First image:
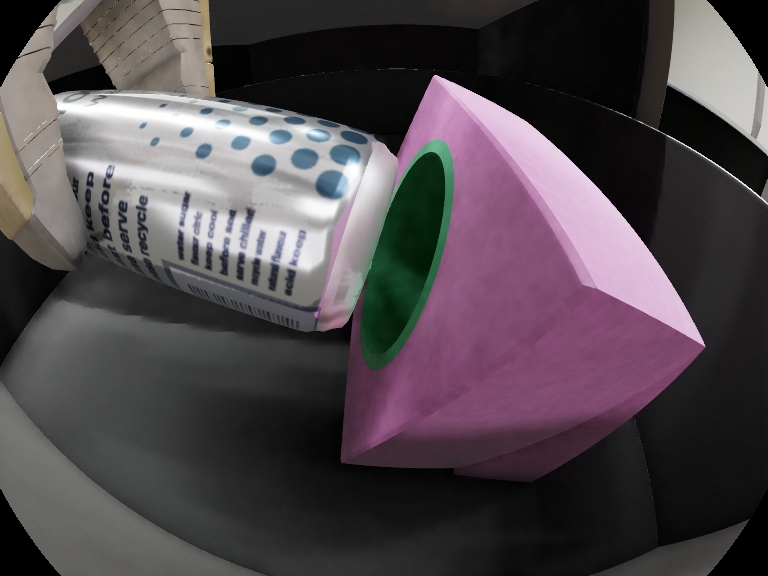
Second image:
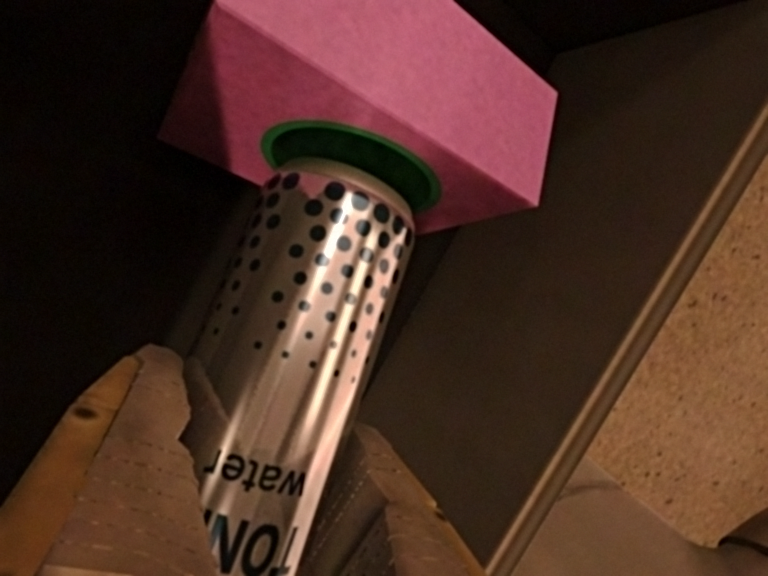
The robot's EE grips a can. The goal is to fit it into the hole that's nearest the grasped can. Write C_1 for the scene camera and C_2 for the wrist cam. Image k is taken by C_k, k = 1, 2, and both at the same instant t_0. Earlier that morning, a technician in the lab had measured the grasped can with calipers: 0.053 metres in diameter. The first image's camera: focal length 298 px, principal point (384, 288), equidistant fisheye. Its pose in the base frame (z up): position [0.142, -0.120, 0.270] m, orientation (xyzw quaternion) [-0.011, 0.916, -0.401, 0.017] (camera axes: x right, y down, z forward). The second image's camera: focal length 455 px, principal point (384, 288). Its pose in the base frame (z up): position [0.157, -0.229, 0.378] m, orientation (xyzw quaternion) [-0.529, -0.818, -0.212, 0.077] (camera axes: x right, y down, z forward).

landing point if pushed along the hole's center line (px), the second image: (353, 176)
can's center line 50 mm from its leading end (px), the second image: (293, 335)
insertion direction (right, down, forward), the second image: [0.23, -0.95, 0.22]
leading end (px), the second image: (347, 195)
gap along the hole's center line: 7.4 mm
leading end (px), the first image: (369, 242)
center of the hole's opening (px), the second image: (351, 176)
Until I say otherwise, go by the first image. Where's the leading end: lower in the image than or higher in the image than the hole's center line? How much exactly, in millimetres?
higher, 0.3 mm
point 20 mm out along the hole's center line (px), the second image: (336, 230)
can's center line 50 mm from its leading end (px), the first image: (199, 192)
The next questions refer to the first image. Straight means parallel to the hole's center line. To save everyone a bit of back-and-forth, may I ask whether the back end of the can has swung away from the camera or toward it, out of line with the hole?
Away
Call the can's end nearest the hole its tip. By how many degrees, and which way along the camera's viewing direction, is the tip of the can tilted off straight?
5° toward the camera
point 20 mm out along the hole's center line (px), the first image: (322, 230)
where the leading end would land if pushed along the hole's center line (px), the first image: (395, 250)
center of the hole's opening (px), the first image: (394, 251)
